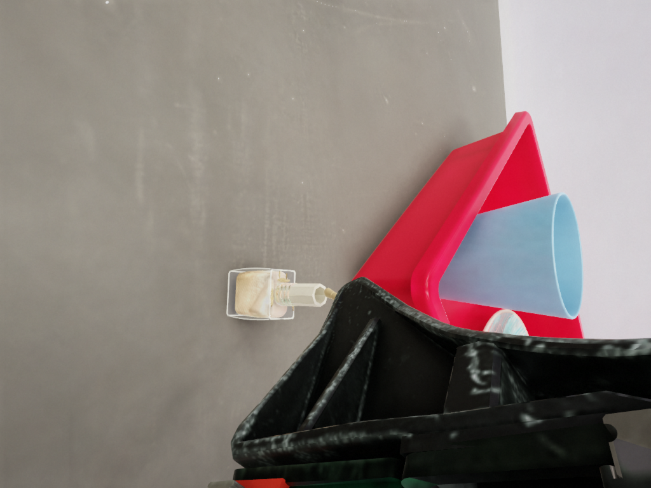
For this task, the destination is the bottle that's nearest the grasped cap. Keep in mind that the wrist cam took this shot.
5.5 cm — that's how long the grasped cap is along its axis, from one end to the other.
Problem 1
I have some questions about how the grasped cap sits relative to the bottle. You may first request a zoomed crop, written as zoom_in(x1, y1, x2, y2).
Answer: zoom_in(290, 230, 390, 330)
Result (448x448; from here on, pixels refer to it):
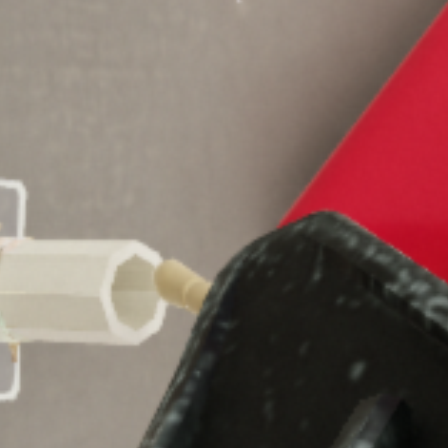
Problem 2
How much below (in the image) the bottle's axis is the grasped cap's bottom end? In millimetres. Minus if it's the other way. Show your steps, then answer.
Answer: Leading end at [159, 274], bottle at [135, 292]
Gap along the axis ≈ 3.2 mm
Pushed straight in, it lands at [137, 274]
Its miss has a component of 18.2 px up in the image
Scale that way ≈ 9.28 px/mm
Offset = 18.2 / 9.28 = 2.0 mm
Answer: -2.0
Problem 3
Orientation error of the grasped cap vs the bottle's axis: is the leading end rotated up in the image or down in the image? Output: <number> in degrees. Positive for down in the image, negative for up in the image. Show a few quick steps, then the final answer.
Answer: Leading end at [159, 274]
10 mm back along its center line: [198, 296]
If it were straight, that would be at [231, 275]
The difference has a component of 21.1 px down in the image
At about 9.75 px/mm, that's 21.1 / 9.75 = 2.2 mm
Its back end leans asin(2.2 / 10) = 13° that way, so its leading end points up in the image
Answer: -13
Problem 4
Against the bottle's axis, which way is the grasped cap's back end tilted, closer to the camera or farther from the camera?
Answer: Closer
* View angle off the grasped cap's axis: 27°
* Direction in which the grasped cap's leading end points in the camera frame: [-0.41, -0.12, 0.91]
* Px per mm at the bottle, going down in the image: 9.3
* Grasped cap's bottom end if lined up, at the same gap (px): [157, 293]
